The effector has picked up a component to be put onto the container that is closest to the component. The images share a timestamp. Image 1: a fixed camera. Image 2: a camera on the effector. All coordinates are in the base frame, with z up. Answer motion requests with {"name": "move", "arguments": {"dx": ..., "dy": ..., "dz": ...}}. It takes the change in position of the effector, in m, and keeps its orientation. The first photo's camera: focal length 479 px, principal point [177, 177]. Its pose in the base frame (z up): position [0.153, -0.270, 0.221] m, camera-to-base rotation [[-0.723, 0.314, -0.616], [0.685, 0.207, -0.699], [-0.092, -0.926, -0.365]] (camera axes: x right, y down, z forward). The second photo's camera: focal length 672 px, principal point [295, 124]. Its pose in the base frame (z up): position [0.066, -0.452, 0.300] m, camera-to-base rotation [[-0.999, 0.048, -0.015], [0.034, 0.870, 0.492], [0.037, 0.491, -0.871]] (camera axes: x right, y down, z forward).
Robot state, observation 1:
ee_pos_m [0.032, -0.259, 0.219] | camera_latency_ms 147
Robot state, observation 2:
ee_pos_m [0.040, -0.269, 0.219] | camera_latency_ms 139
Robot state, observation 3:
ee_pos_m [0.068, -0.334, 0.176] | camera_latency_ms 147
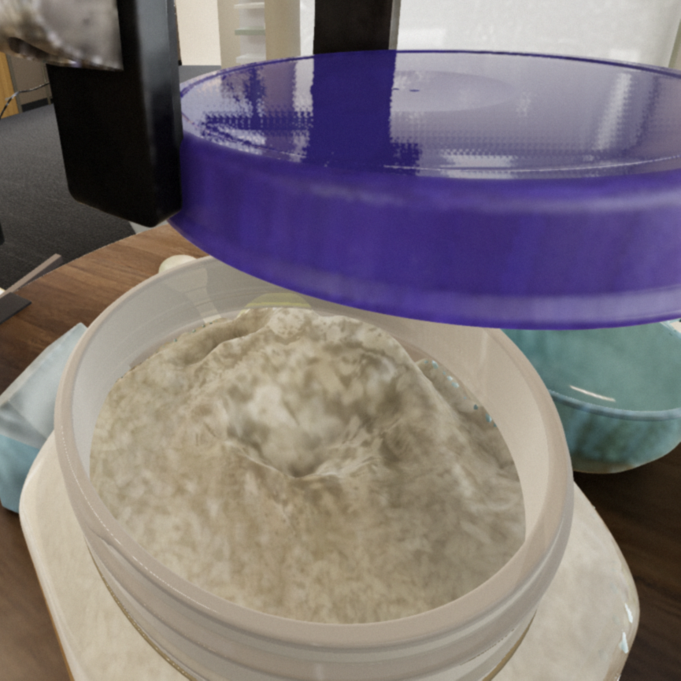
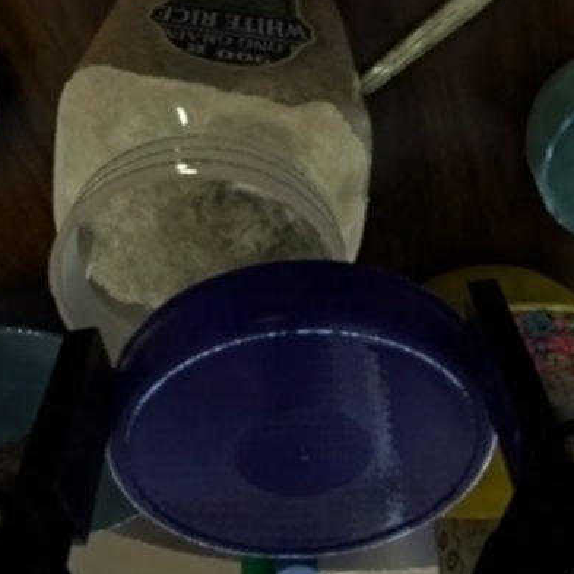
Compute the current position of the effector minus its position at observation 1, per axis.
[0.036, -0.075, -0.043]
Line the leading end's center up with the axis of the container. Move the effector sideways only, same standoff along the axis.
{"name": "move", "arguments": {"dx": 0.027, "dy": -0.007, "dz": 0.000}}
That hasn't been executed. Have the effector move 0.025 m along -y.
{"name": "move", "arguments": {"dx": 0.000, "dy": -0.025, "dz": 0.000}}
